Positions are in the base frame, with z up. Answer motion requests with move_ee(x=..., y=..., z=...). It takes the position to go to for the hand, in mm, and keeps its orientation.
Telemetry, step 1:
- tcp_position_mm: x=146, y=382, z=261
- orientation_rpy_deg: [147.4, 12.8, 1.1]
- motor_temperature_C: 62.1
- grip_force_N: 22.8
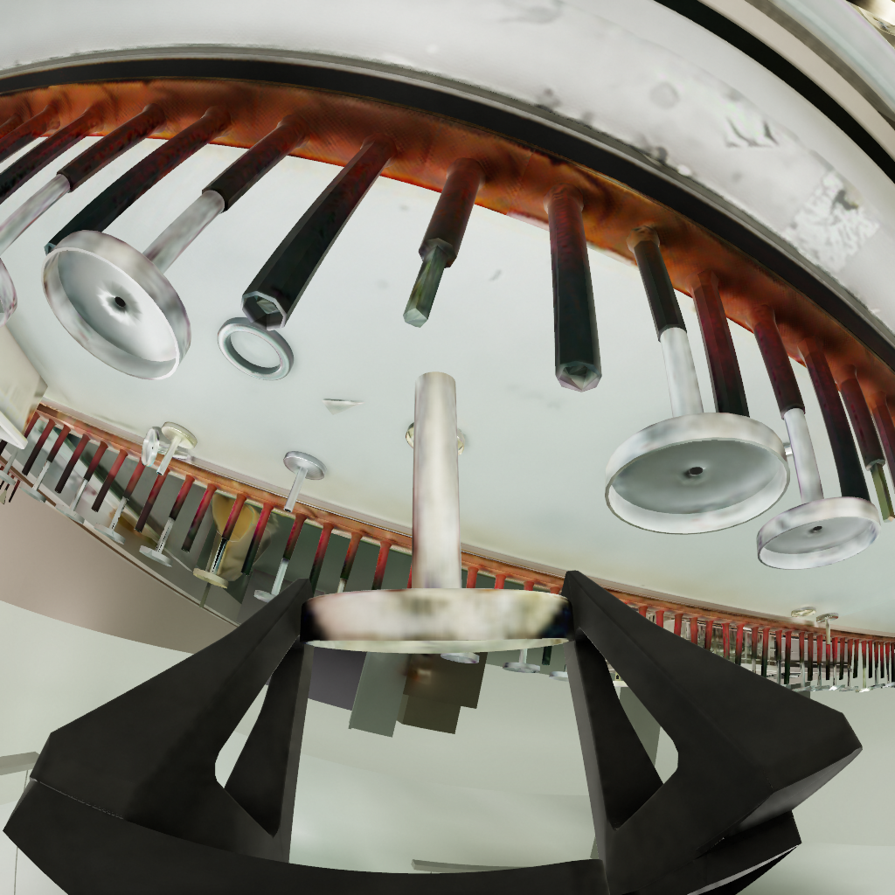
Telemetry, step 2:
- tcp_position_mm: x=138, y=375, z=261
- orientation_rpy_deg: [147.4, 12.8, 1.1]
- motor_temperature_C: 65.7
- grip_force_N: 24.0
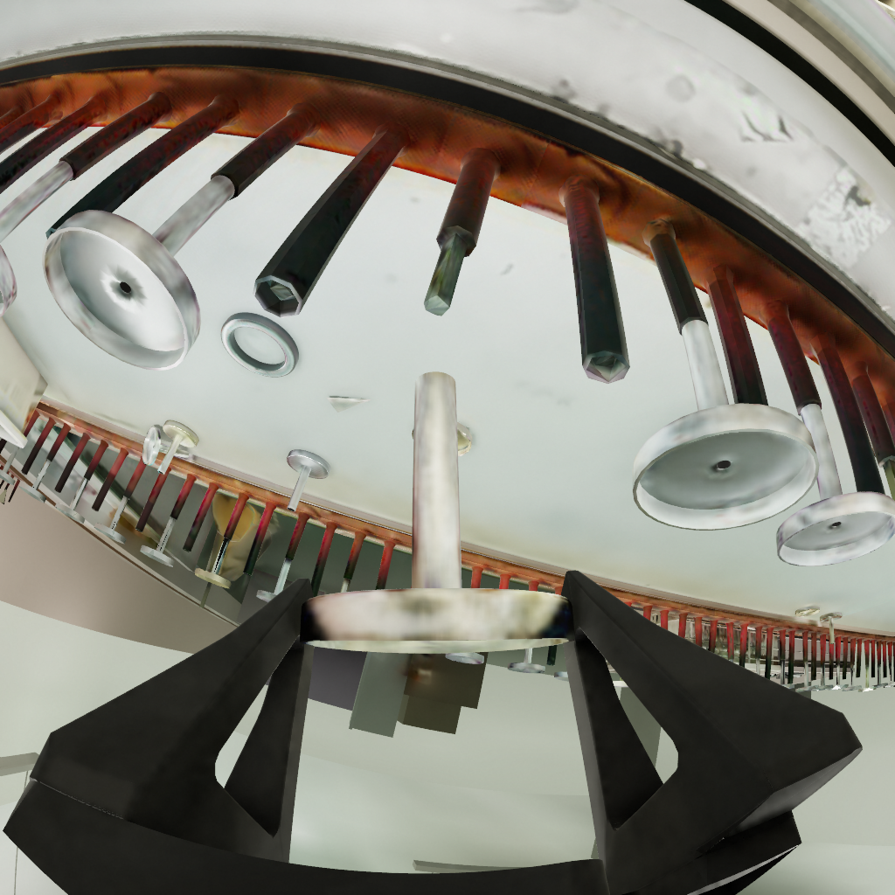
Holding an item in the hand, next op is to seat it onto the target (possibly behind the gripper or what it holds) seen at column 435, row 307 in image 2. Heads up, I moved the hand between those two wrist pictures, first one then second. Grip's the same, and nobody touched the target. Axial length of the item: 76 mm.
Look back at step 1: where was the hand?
x=146, y=382, z=261

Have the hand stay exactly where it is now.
move_ee(x=138, y=375, z=261)

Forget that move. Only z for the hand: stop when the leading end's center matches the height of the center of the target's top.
move_ee(x=138, y=375, z=234)
